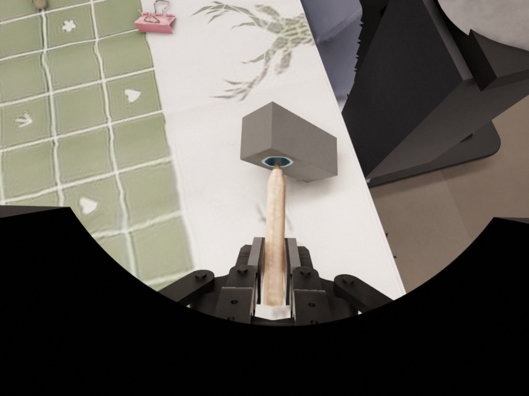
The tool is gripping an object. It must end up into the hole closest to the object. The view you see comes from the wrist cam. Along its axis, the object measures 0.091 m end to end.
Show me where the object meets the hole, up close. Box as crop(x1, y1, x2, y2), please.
crop(230, 140, 330, 240)
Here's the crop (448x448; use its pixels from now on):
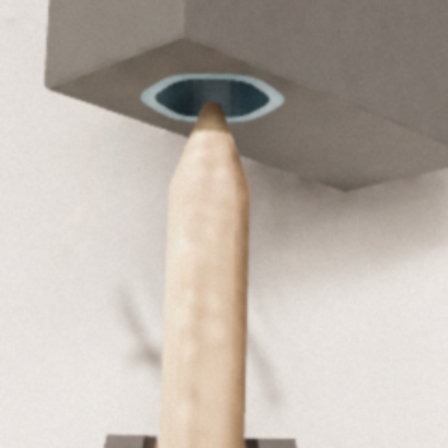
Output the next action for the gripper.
Move the object 3 mm farther from the camera. Then guide it straight in.
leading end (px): (212, 105)
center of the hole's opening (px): (212, 99)
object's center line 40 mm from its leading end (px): (204, 368)
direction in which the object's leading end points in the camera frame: [0.04, -0.97, 0.23]
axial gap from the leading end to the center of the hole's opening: 2 mm
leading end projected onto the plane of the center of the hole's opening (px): (212, 92)
